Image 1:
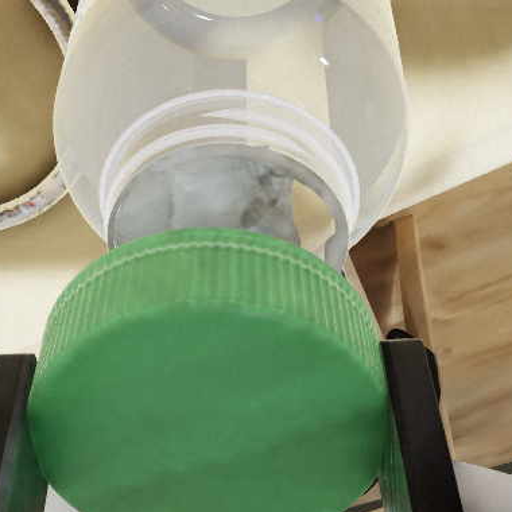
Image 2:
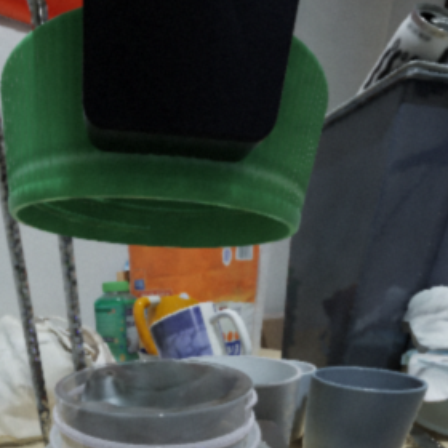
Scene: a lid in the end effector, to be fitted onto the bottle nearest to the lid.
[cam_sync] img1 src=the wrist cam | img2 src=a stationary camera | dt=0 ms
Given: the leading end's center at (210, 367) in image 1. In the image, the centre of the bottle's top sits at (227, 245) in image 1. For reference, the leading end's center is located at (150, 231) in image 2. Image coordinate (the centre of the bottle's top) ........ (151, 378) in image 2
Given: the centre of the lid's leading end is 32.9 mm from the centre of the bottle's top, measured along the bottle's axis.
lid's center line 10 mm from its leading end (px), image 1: (209, 407)
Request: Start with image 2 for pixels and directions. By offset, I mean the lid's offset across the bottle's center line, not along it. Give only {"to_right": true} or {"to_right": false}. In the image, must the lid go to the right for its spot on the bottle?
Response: {"to_right": false}
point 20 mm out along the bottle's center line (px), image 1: (225, 317)
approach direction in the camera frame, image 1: [0.03, -0.77, 0.64]
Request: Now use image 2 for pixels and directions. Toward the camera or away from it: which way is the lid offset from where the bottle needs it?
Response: Away
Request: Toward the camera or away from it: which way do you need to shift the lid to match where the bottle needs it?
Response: Toward
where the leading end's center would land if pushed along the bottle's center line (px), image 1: (215, 242)
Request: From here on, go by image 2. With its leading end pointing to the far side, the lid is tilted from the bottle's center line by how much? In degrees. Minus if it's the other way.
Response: 1
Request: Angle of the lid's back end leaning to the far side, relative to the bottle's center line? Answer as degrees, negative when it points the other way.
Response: -1
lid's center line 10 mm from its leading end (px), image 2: (155, 176)
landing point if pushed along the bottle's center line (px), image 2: (153, 376)
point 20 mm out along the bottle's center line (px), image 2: (149, 294)
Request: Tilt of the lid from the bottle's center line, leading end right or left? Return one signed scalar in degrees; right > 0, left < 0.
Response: -6
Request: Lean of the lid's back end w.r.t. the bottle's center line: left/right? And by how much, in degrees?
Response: right, 6°
